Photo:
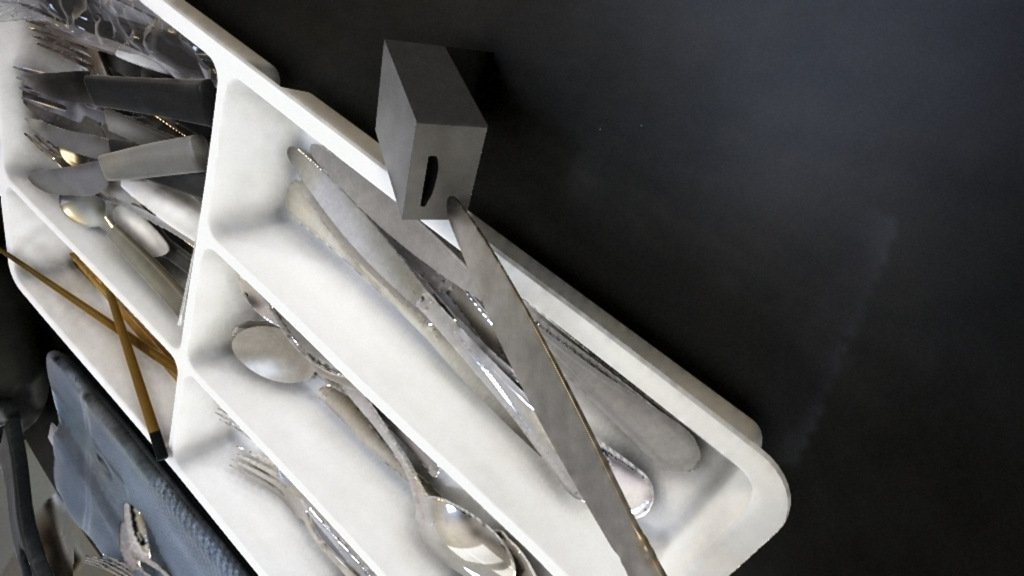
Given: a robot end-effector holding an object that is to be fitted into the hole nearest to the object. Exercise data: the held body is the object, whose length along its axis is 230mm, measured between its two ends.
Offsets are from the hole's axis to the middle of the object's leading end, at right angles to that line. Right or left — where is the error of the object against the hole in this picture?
Right
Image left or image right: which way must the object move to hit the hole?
Image left
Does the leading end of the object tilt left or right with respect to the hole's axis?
Left
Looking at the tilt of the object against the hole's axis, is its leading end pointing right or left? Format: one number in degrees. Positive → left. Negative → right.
+5
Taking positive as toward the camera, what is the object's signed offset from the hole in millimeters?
-7.3 mm
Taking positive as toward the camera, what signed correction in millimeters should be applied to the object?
+7.3 mm
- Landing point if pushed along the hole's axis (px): [446, 196]
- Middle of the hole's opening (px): [430, 182]
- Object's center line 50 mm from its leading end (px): [507, 308]
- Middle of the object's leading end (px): [448, 200]
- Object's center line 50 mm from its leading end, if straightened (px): [494, 317]
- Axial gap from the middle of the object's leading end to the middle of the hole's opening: 2.4 mm
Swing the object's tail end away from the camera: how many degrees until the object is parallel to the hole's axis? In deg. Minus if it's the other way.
+2
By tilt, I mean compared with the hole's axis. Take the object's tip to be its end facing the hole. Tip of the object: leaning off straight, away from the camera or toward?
Away
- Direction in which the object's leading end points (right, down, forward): [-0.37, -0.65, 0.66]
